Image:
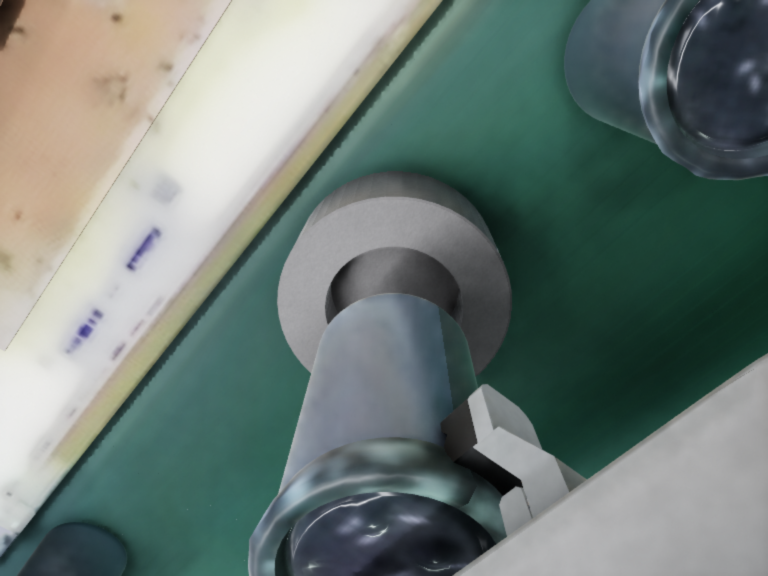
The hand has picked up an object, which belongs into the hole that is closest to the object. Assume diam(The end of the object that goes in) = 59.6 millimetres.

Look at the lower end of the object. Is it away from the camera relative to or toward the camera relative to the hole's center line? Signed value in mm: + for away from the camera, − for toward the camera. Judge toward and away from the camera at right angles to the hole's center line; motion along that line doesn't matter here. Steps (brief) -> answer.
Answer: Leading end at [393, 357], hole at [393, 311]
Gap along the axis ≈ 33.2 mm
Pushed straight in, it lands at [394, 317]
Its miss has a component of 6.2 px away from the camera
Scale that way ≈ 1.95 px/mm
Offset = 6.2 / 1.95 = 3.2 mm
Final answer: 3.2

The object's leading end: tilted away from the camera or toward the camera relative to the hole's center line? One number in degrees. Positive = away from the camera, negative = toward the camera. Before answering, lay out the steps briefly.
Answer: If it were straight, the object would be seen about 33° from end-on
It's seen about 32° from end-on
Its tail end leans 33 - 32 = 1° toward the camera, so its leading end points away from the camera
Final answer: 1

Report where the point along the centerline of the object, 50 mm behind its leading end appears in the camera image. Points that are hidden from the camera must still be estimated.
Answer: [391, 443]

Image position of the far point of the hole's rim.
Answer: [392, 369]

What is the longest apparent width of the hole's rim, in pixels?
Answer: 138 px

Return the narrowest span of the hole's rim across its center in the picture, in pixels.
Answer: 122 px

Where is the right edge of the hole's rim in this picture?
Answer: [463, 313]

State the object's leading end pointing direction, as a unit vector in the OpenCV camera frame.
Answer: [0.03, -0.42, 0.91]

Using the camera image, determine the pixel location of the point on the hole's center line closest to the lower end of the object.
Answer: [392, 350]

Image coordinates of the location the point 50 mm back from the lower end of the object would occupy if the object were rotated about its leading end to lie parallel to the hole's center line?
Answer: [391, 445]

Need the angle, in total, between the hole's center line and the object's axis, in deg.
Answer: 1°
